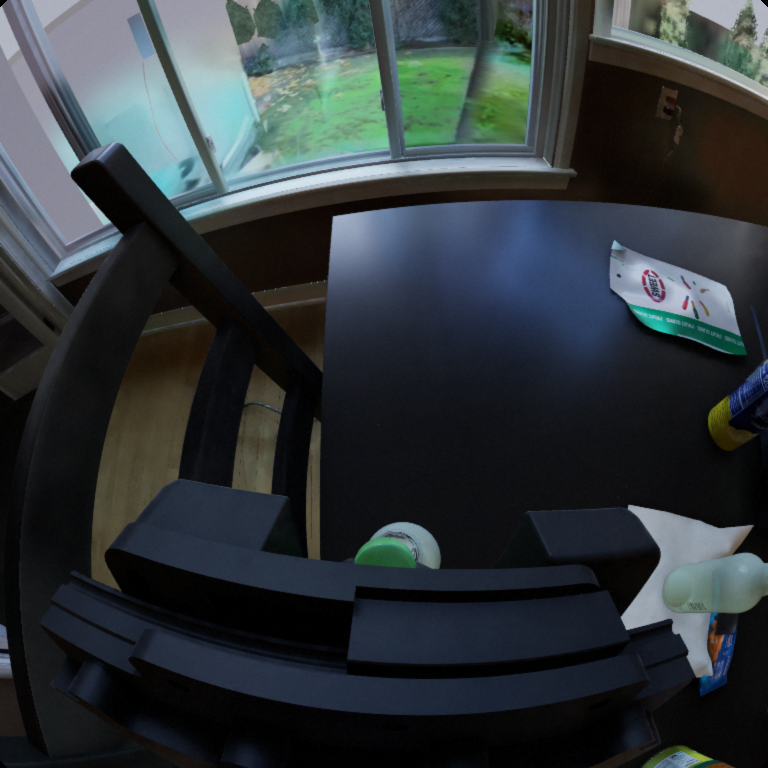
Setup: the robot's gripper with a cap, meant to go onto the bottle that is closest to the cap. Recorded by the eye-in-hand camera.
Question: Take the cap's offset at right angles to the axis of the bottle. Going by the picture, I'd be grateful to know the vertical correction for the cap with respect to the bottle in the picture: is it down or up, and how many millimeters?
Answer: Up, 6.4 mm
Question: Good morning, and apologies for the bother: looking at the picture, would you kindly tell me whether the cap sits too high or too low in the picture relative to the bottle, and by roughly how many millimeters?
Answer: Too low, by 6.4 mm
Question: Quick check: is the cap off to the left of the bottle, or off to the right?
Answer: It's off to the left.
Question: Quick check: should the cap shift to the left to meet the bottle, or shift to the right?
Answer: It should shift to the right.
